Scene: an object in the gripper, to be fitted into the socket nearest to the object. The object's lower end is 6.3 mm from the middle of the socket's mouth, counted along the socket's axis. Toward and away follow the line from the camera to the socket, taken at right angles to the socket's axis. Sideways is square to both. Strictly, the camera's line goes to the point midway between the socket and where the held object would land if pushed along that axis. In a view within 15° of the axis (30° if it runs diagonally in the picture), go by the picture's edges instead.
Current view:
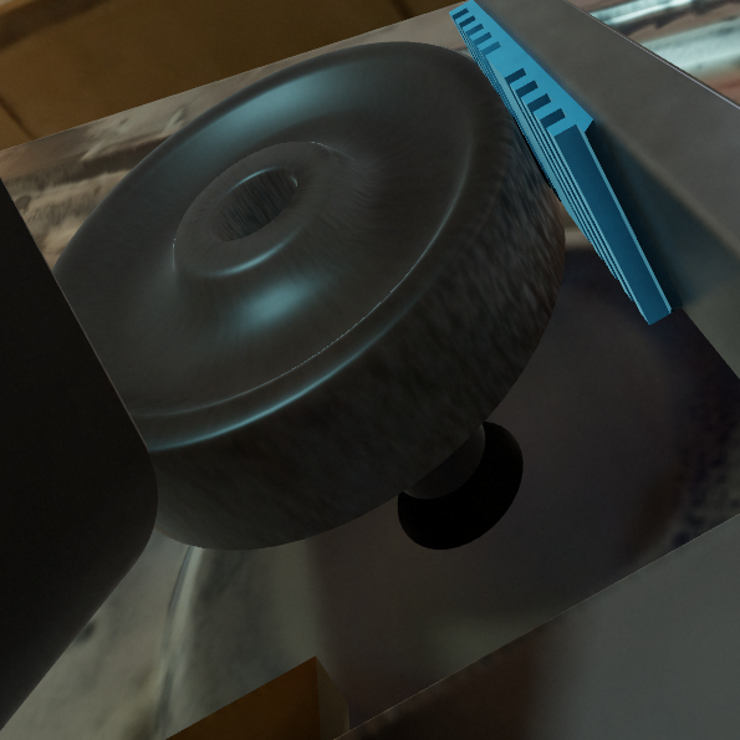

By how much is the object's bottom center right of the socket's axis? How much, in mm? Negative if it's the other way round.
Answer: 0
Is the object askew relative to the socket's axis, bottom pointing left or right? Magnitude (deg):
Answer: Left, 1.1°
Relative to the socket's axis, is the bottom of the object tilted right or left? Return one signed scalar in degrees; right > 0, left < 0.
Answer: -1.1
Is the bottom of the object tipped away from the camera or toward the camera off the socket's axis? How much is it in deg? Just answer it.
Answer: Away, 5.2°
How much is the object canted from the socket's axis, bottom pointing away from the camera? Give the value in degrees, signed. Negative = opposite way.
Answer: 5.2
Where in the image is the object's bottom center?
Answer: (441, 455)
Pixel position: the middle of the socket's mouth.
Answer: (459, 482)
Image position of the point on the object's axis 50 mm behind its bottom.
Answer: (266, 225)
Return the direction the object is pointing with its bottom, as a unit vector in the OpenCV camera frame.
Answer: [0.41, 0.73, 0.55]
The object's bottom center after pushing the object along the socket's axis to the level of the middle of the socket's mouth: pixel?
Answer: (461, 479)
